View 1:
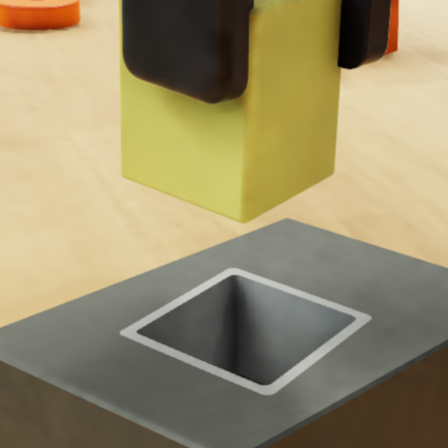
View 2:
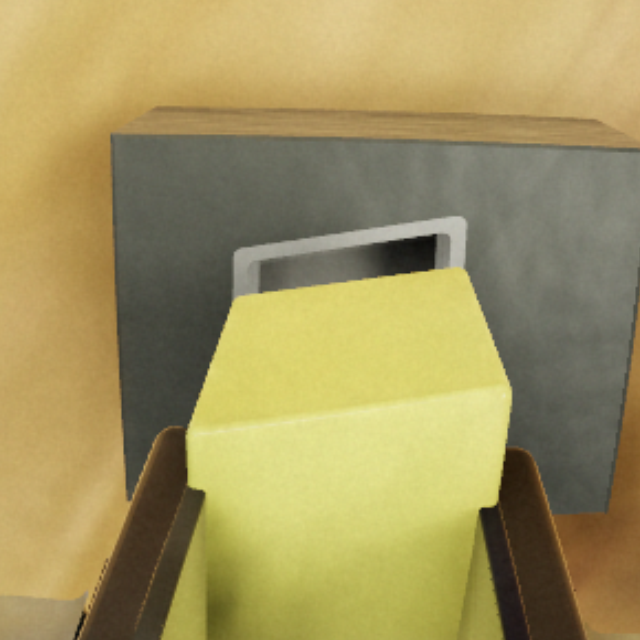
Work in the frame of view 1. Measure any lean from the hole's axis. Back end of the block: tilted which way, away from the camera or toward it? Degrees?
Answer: Toward the camera, 2°

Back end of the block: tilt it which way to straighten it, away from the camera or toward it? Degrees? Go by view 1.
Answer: Away from the camera, 2°

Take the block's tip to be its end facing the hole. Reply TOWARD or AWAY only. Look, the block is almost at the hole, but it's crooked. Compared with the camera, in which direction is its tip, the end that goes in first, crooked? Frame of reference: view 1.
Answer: AWAY

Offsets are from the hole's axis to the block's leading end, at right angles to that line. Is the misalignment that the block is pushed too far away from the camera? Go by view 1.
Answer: Yes

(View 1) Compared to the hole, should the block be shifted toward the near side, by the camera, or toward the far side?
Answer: Toward the near side, 2.8 mm.

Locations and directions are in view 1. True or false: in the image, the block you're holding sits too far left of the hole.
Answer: True

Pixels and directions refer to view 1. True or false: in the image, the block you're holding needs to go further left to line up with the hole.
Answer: False

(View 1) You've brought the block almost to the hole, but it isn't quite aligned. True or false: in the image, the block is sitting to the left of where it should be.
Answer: True

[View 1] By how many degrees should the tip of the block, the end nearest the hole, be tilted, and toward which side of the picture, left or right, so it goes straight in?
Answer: 2° to the right
